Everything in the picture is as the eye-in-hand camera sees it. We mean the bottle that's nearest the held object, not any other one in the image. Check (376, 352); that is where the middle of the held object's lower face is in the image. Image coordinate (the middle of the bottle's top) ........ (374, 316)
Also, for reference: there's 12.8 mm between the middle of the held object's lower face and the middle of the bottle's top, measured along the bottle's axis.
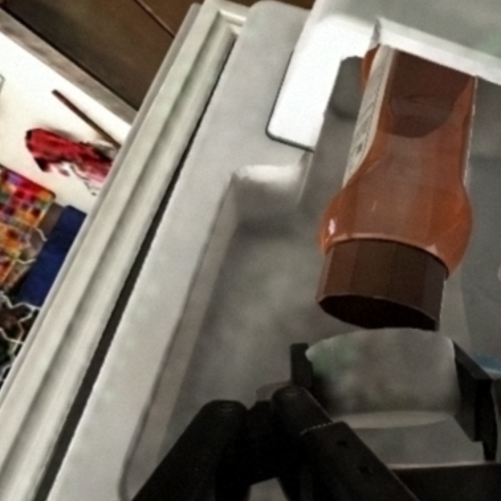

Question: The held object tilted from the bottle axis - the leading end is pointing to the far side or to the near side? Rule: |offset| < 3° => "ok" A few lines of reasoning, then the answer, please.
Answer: If it were straight, the held object would be seen about 79° from end-on
It's seen about 74° from end-on
Its rear end leans 79 - 74 = 5° to the near side, so its leading end points to the far side
So: far side
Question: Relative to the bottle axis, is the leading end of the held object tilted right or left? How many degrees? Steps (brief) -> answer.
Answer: Leading end at (376, 352)
20 mm back along its center line: (383, 407)
If it were straight, that would be at (367, 406)
The difference has a component of 16.5 px right
At about 2.92 px/mm, that's 16.5 / 2.92 = 5.7 mm
Its rear end leans asin(5.7 / 20) = 17° that way, so its leading end points left
So: left, 17°
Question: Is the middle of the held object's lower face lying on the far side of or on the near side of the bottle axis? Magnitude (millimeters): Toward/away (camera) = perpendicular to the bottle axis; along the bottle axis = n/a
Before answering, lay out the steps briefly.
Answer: Leading end at (376, 352), bottle at (374, 316)
Gap along the axis ≈ 12.8 mm
Pushed straight on, it lands at (382, 319)
Its miss has a component of 1.6 px to the far side
Scale that way ≈ 0.69 px/mm
Offset = 1.6 / 0.69 = 2.3 mm
So: far side, 2.3 mm
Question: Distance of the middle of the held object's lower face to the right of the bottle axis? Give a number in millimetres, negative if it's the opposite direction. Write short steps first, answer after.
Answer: Leading end at (376, 352), bottle at (374, 316)
Gap along the axis ≈ 12.8 mm
Pushed straight on, it lands at (382, 319)
Its miss has a component of 7.7 px right
Scale that way ≈ 2.67 px/mm
Offset = 7.7 / 2.67 = 2.9 mm
So: +2.9
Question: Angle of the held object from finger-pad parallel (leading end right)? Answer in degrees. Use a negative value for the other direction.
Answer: +1
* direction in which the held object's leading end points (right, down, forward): [-0.02, -0.87, 0.49]
